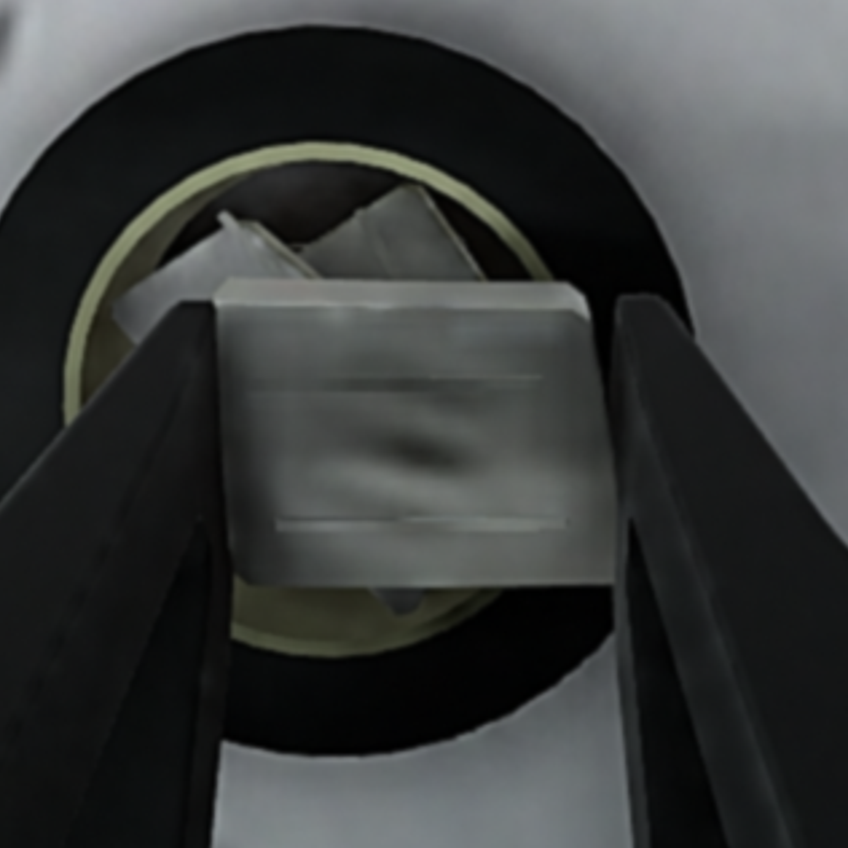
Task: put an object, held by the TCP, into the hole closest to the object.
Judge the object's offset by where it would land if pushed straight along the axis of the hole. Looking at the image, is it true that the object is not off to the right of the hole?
No
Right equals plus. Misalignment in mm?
7.7 mm
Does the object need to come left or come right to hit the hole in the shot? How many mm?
Left, 7.7 mm
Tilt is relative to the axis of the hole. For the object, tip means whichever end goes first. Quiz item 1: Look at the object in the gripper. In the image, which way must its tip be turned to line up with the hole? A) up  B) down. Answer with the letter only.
B
